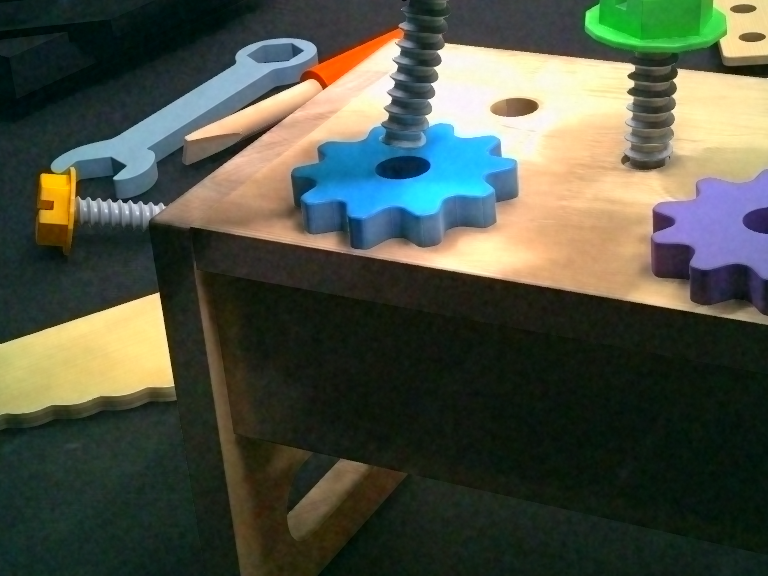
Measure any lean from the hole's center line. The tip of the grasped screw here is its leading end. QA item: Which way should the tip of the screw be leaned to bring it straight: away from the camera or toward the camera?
The tip should be leaned 4° away from the camera.
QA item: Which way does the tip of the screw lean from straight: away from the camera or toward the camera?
The tip leans 4° toward the camera.
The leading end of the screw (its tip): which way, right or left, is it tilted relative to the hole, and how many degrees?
Left, 15°
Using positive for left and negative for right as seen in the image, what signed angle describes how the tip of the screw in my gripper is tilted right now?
15°
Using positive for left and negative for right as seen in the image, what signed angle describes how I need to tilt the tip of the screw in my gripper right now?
-15°
